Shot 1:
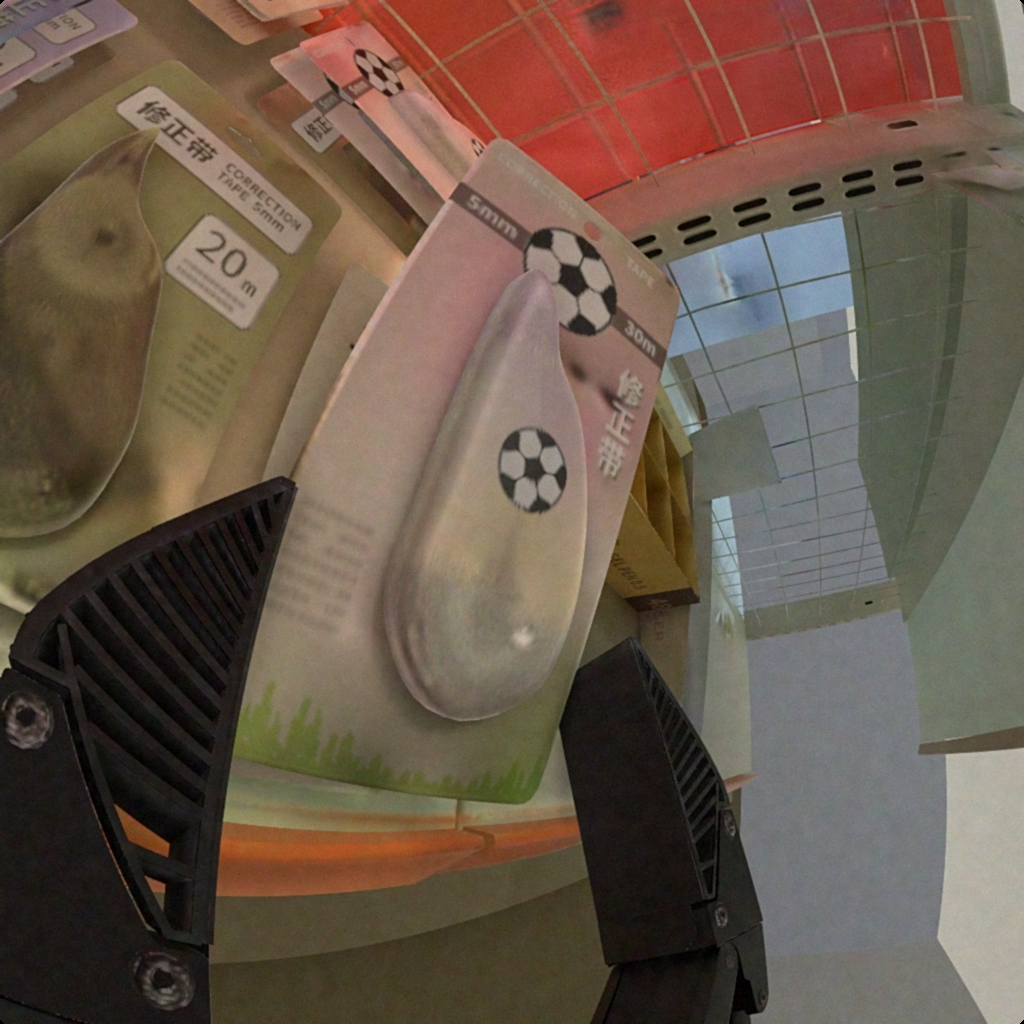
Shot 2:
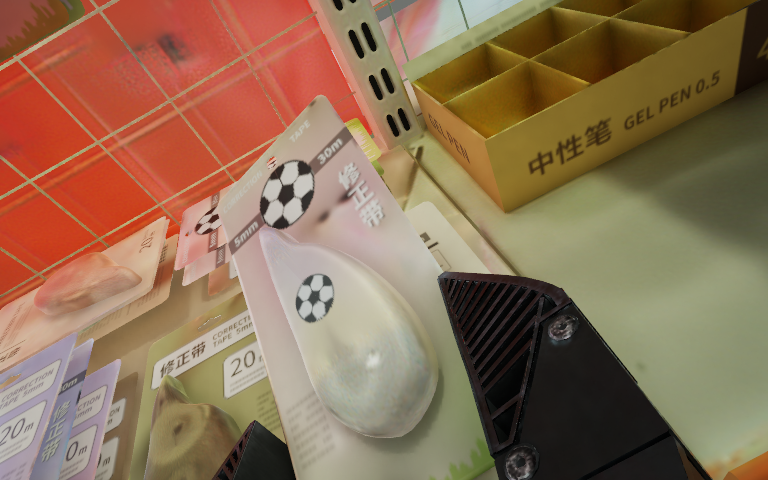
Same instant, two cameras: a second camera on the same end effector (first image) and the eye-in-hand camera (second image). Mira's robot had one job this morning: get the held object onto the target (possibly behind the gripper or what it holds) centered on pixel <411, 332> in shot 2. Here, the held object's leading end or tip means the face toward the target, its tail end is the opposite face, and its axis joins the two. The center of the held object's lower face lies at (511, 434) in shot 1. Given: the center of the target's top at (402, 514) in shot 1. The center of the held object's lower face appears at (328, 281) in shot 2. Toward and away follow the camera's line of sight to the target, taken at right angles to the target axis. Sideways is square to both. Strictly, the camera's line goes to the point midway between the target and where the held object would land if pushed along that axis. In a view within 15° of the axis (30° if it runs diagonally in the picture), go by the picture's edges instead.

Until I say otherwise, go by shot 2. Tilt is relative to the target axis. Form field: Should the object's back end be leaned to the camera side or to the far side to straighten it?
The back end should be leaned 15° to the far side.
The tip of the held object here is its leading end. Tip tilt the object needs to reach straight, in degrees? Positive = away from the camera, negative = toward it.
-15°
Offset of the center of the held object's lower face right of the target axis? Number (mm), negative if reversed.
-16.0
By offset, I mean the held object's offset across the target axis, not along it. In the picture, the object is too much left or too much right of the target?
Too much left
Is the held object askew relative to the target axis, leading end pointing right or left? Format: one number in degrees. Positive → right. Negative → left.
20
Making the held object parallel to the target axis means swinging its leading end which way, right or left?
Left
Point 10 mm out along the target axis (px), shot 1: (426, 507)
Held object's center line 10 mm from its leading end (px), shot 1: (538, 426)
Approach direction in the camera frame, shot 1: [-0.84, 0.20, 0.51]
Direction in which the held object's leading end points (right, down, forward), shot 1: [-0.58, 0.05, 0.81]
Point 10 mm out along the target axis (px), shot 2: (403, 320)
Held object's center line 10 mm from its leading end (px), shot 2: (311, 275)
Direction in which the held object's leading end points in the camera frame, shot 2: [0.52, 0.30, 0.80]
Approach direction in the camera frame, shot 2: [0.39, 0.68, 0.63]
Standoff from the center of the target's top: 49.8 mm
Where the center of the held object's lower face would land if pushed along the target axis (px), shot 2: (379, 348)
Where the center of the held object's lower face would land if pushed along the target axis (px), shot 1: (364, 486)
